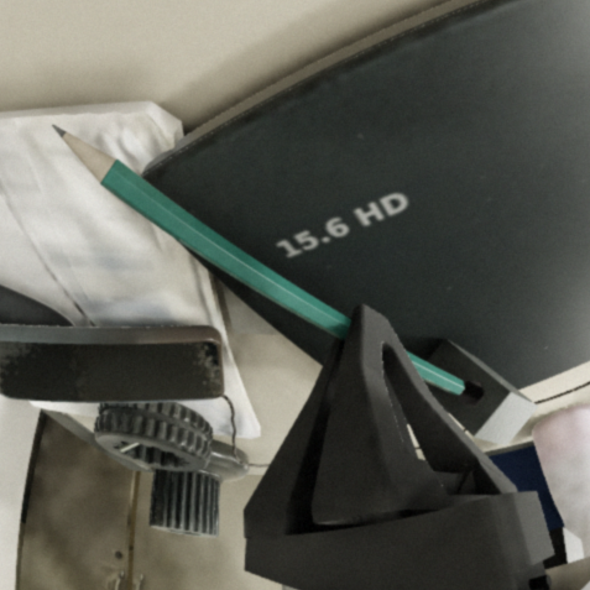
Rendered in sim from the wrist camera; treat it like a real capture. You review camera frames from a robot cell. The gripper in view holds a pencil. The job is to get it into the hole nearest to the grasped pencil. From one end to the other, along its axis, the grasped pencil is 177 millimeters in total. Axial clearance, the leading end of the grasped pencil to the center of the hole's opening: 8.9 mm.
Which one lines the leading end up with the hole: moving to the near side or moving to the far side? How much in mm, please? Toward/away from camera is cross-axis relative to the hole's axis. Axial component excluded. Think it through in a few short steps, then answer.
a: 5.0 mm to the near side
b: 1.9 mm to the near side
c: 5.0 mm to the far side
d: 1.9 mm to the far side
Leading end at (458, 387), hole at (471, 393)
Gap along the axis ≈ 8.9 mm
Pushed straight in, it lands at (468, 392)
Its miss has a component of 3.4 px to the far side
Scale that way ≈ 1.82 px/mm
Offset = 3.4 / 1.82 = 1.9 mm
Answer: b
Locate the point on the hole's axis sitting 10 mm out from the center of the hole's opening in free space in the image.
(460, 388)
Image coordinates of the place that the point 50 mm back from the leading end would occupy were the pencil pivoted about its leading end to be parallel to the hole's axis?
(389, 353)
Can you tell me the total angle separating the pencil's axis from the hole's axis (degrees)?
0°
